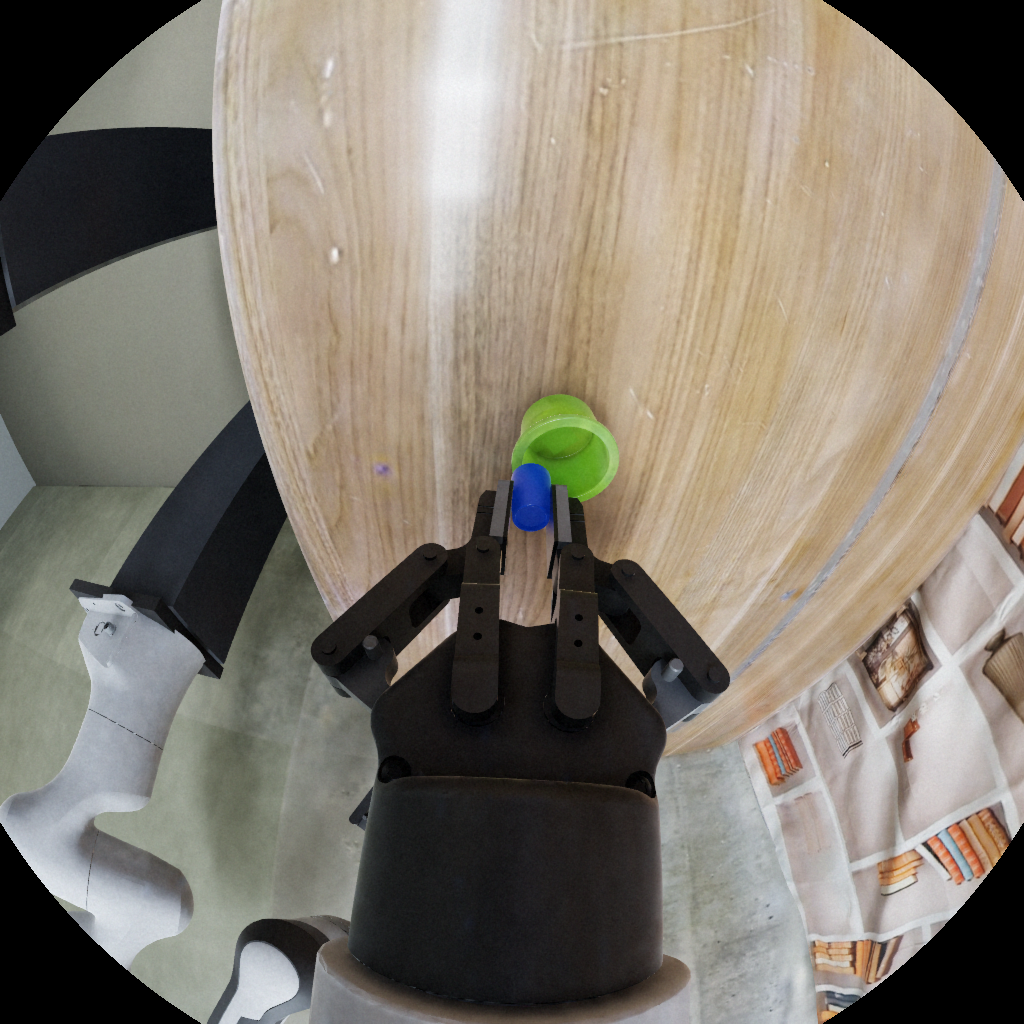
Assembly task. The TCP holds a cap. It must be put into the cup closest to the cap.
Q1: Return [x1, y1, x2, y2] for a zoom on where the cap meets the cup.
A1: [420, 320, 680, 580]
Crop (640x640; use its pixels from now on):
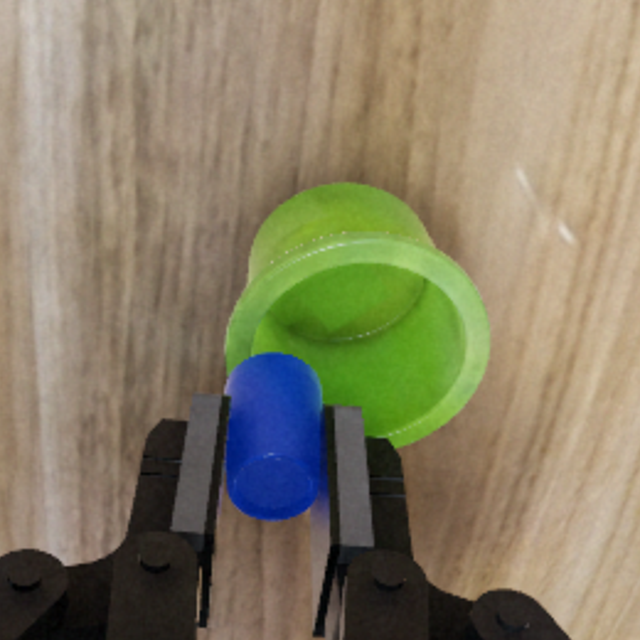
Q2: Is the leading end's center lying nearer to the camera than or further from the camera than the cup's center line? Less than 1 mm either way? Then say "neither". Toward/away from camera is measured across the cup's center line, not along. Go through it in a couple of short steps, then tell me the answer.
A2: Leading end at (273, 391), cup at (360, 357)
Gap along the axis ≈ 3.4 mm
Pushed straight in, it lands at (272, 380)
Its miss has a component of 10.6 px further from the camera
Scale that way ≈ 4.12 px/mm
Offset = 10.6 / 4.12 = 2.6 mm
=> Further
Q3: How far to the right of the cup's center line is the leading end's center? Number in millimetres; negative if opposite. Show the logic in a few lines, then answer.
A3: Leading end at (273, 391), cup at (360, 357)
Gap along the axis ≈ 3.4 mm
Pushed straight in, it lands at (272, 380)
Its miss has a component of 90.1 px to the left
Scale that way ≈ 5.18 px/mm
Offset = 90.1 / 5.18 = 17.4 mm
=> -17.4
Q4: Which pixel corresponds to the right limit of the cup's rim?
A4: (466, 342)
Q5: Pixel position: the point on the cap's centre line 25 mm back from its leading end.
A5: (272, 478)
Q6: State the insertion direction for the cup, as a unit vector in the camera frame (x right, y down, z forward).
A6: [-0.02, -0.68, 0.73]
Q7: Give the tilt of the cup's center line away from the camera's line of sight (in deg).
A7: 37°
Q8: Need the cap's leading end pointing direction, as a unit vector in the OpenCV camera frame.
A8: [0.04, -0.66, 0.75]
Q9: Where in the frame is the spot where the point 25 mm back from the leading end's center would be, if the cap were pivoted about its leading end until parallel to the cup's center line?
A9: (280, 480)
